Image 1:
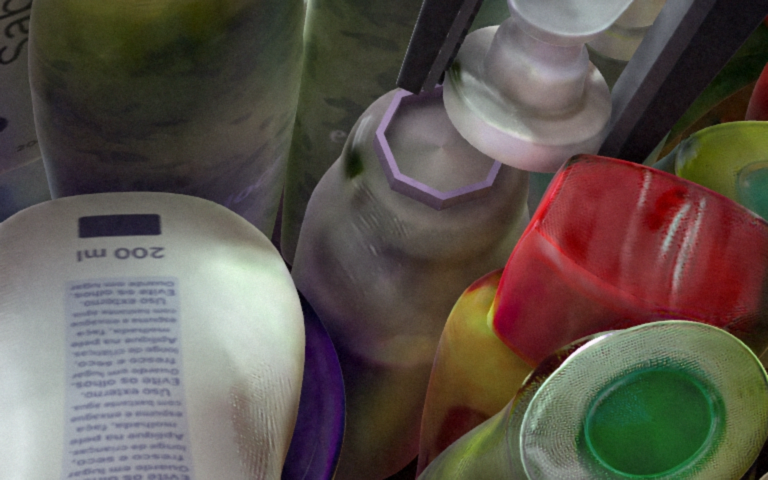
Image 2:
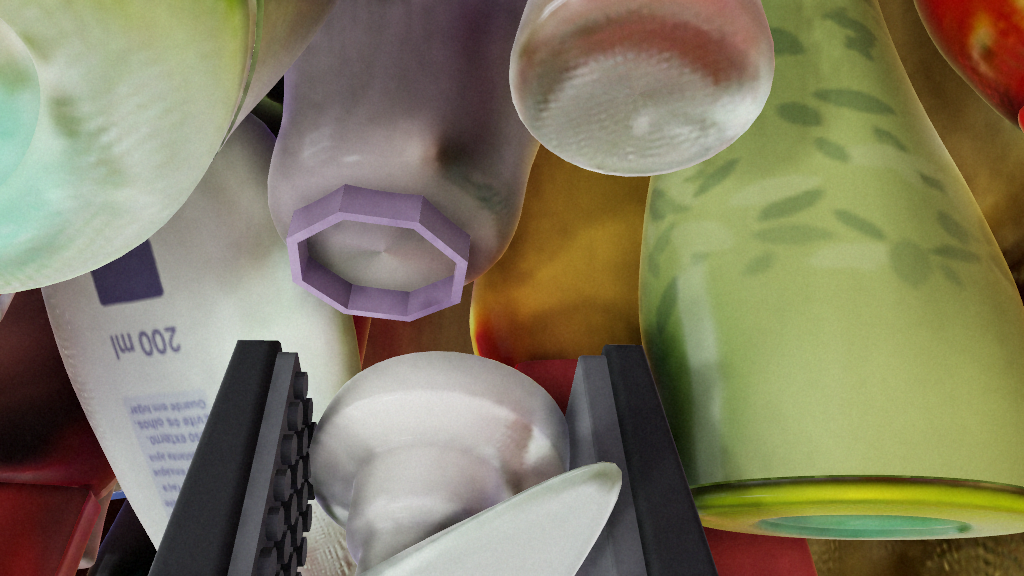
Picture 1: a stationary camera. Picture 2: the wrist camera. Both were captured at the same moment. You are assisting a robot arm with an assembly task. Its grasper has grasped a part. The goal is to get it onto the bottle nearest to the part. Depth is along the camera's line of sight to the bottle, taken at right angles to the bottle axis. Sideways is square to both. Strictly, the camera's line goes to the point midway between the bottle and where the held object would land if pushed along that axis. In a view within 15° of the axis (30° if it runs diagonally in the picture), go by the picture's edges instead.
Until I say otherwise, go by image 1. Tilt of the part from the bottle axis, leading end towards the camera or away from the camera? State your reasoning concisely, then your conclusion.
If it were straight, the part would be seen about 31° from end-on
It's seen about 51° from end-on
Its back end leans 51 - 31 = 20° away from the camera, so its leading end points towards the camera
Answer: Towards
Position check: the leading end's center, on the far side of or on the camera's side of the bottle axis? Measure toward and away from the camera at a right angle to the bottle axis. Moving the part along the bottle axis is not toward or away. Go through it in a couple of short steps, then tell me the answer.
Image 1: leading end at (522, 113), bottle at (443, 137)
Image 2: leading end at (447, 439), bottle at (377, 272)
Let g be the gap along the axis, d the offset away from image 1's camera, and s the offset to the right in image 1
s ≈ 12.2 mm
In image 1 it looks 9.1 mm out along the axis: 0.49 g + 0.87 d - 0.03 s = 9.1
In image 2 it looks 19.4 mm out along the axis: 0.82 g - 0.56 d - 0.08 s = 19.4
Solving: g = 23.3 mm, d = -2.2 mm
Answer: Camera's side
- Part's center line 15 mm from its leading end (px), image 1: (548, 52)
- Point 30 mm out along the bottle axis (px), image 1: (471, 61)
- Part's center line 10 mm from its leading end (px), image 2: (440, 504)
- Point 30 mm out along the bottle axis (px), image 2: (340, 477)
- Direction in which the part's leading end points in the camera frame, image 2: [0.01, -0.58, 0.82]
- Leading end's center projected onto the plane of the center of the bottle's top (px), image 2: (462, 288)
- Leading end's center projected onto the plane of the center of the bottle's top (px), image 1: (498, 170)
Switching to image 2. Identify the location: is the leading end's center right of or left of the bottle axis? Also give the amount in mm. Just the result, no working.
12.3 mm right
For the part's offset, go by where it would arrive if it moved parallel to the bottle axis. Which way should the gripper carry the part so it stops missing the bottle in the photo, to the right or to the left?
It should carry it to the left.
